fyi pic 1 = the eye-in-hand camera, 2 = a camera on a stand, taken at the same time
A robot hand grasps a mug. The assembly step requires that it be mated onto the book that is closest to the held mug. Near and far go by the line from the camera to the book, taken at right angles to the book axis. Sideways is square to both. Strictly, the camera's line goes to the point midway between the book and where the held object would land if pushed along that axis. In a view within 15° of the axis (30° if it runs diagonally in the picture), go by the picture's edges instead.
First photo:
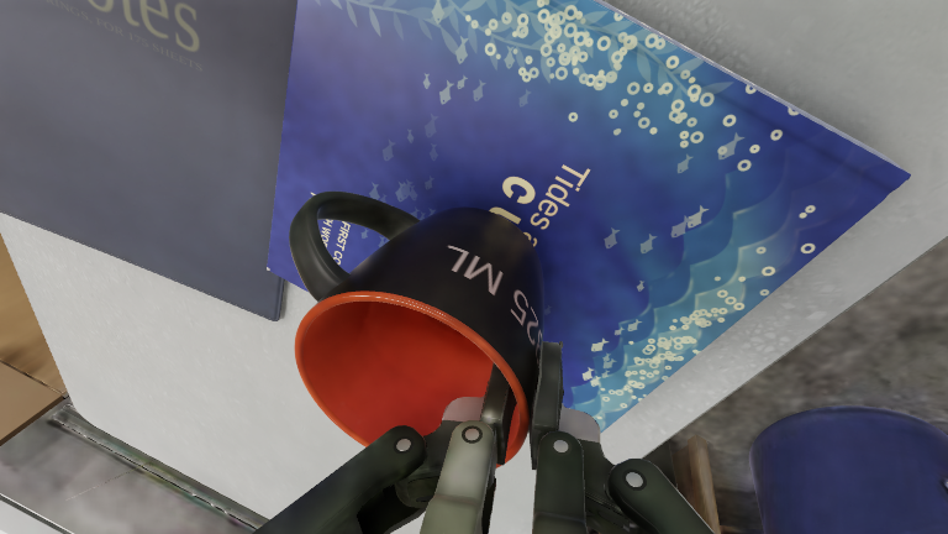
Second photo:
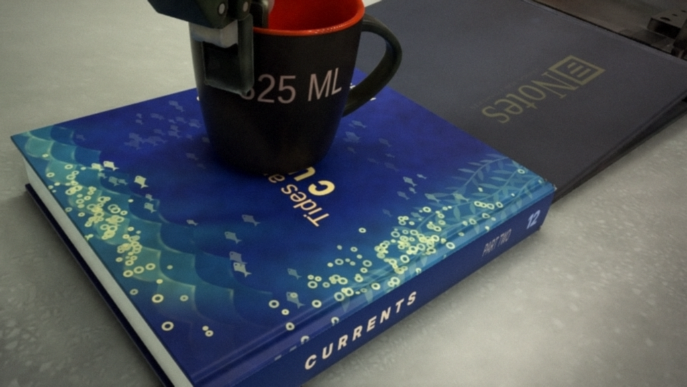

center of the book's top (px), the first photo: (490, 238)
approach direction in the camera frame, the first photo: [0.29, -0.53, 0.79]
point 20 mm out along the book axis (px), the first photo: (479, 259)
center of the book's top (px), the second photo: (290, 161)
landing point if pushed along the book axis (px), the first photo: (476, 265)
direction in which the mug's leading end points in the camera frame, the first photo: [0.29, -0.52, 0.80]
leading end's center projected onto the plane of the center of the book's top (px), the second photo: (270, 146)
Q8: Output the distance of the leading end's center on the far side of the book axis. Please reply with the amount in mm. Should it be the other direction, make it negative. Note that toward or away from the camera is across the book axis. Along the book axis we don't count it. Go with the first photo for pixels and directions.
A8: +19
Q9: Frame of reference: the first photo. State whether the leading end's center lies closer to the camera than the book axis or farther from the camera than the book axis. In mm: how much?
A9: farther, 19 mm
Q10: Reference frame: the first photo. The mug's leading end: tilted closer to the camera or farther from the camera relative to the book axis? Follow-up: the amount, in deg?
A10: farther, 1°
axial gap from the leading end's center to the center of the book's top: 5 mm
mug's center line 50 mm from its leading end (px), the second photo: (274, 61)
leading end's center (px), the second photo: (270, 139)
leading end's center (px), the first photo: (474, 269)
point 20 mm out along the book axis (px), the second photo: (291, 131)
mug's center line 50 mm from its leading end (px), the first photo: (439, 332)
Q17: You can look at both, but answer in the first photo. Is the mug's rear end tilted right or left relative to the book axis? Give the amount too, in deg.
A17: 0°
